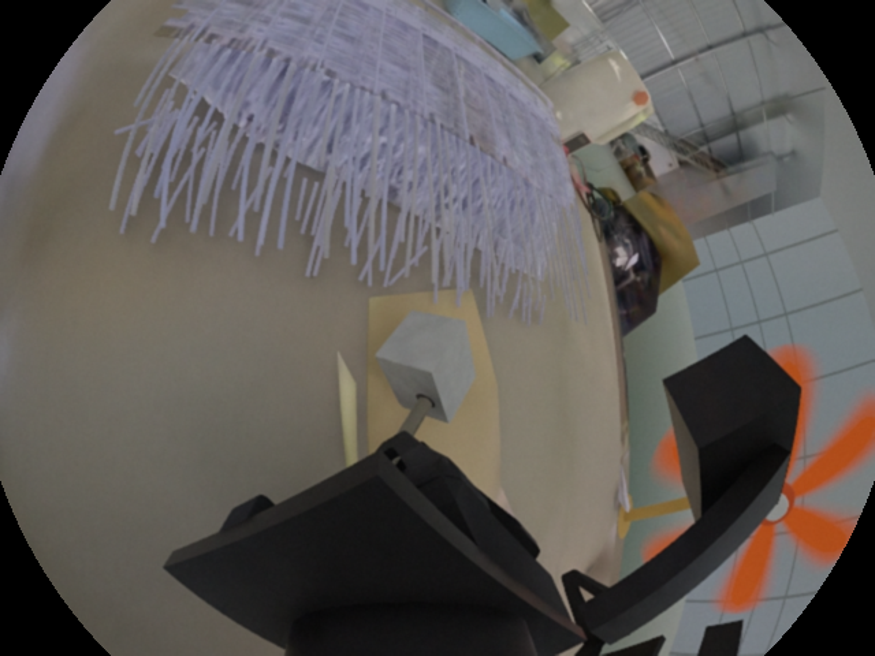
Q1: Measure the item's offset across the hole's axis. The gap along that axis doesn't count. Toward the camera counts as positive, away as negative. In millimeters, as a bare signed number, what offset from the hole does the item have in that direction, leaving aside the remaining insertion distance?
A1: 6.6
